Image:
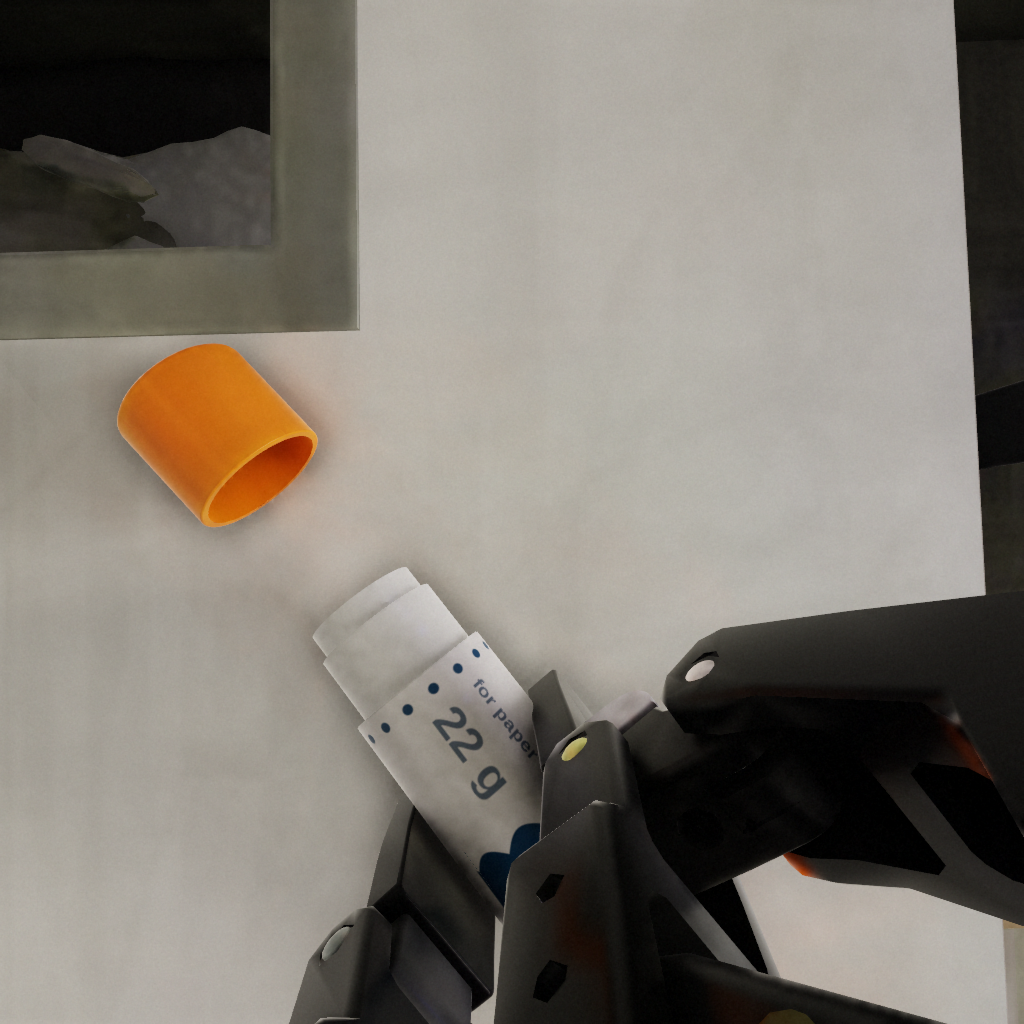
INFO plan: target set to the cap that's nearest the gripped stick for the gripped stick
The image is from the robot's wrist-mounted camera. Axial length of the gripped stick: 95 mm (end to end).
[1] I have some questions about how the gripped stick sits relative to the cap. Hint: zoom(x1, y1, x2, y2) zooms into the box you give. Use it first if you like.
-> zoom(90, 280, 680, 870)
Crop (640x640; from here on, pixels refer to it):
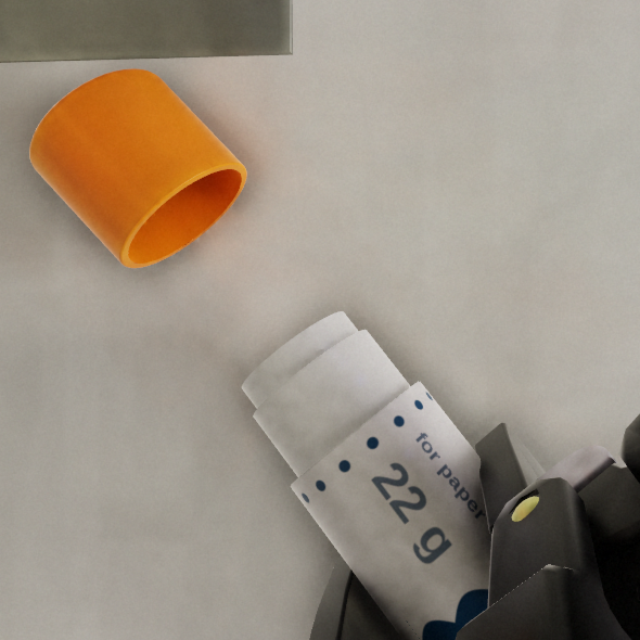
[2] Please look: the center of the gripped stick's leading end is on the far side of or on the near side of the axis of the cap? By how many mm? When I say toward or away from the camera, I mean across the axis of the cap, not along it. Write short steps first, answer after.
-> Leading end at (294, 350), cap at (187, 217)
Gap along the axis ≈ 31.6 mm
Pushed straight in, it lands at (172, 219)
Its miss has a component of 7.5 px to the near side
Scale that way ≈ 1.94 px/mm
Offset = 7.5 / 1.94 = 3.9 mm
Answer: Near side, 3.9 mm
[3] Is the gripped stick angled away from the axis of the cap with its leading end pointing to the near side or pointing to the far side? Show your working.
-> If it were straight, the gripped stick would be seen about 84° from end-on
It's seen about 81° from end-on
Its rear end leans 84 - 81 = 3° to the near side, so its leading end points to the far side
Answer: Far side
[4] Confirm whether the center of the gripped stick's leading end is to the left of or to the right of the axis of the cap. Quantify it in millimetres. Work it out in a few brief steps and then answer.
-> Leading end at (294, 350), cap at (187, 217)
Gap along the axis ≈ 31.6 mm
Pushed straight in, it lands at (172, 219)
Its miss has a component of 12.8 px left
Scale that way ≈ 5.78 px/mm
Offset = 12.8 / 5.78 = 2.2 mm
Answer: Left, 2.2 mm
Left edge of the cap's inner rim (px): (131, 262)
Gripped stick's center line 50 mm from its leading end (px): (476, 588)
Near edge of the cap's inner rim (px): (170, 197)
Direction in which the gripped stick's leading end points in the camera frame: [-0.63, -0.77, 0.13]
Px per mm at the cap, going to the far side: 1.9
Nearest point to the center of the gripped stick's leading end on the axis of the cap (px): (305, 343)
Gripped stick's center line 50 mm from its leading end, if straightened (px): (493, 563)
